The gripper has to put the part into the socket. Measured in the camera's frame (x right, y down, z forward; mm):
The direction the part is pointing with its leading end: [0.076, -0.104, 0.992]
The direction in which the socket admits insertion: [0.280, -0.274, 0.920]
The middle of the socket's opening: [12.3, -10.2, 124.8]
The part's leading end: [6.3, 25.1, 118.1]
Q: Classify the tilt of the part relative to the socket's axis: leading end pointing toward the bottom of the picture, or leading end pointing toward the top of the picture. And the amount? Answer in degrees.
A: down, 11°
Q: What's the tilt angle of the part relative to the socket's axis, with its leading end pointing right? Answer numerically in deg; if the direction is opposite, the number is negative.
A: -12
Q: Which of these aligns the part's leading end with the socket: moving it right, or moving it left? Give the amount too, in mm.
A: right, 1.1 mm
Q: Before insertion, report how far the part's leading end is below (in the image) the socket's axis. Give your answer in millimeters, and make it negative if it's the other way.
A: 32.0
